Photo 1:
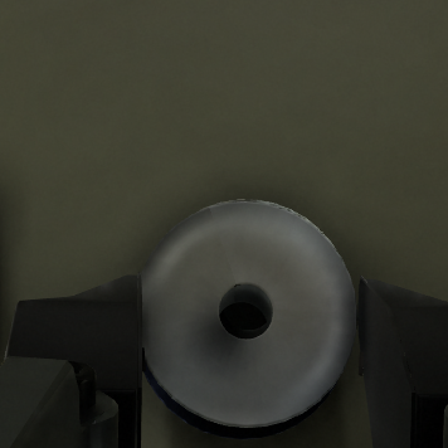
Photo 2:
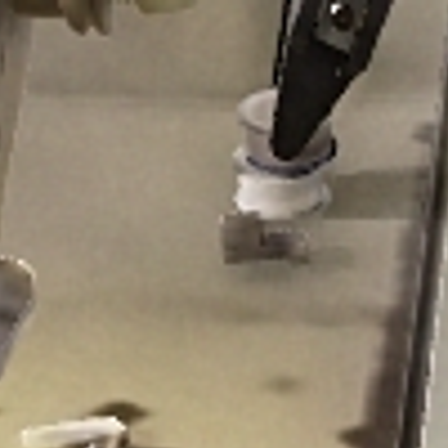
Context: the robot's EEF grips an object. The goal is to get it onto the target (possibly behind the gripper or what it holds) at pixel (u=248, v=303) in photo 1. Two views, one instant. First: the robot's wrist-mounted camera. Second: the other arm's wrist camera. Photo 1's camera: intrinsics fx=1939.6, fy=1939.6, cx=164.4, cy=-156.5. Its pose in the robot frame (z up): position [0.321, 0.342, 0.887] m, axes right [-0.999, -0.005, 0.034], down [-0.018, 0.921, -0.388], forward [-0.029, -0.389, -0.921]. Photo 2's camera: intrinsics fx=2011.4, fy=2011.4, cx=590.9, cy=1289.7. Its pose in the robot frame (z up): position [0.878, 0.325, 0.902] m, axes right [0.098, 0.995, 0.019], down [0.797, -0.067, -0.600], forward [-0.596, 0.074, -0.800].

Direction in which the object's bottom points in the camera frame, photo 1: [-0.01, 0.42, 0.91]
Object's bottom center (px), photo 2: (290, 151)
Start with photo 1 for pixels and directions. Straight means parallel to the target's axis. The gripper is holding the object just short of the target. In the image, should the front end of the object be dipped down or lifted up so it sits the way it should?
up
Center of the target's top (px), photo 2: (279, 157)
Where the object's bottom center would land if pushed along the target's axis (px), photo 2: (291, 158)
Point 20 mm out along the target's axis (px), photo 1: (261, 273)
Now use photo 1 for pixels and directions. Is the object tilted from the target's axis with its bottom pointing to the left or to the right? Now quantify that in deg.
1° right
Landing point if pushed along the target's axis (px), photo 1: (240, 331)
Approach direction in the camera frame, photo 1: [-0.03, 0.39, 0.92]
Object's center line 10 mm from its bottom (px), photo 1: (245, 312)
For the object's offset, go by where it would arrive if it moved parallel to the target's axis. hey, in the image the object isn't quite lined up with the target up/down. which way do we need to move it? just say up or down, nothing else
up
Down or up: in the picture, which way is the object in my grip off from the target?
down
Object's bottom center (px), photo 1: (241, 329)
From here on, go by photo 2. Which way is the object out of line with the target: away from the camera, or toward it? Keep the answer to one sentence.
It is out of line toward the camera.
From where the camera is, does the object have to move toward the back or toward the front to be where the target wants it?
back
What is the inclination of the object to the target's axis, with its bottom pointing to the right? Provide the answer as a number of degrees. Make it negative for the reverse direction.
2
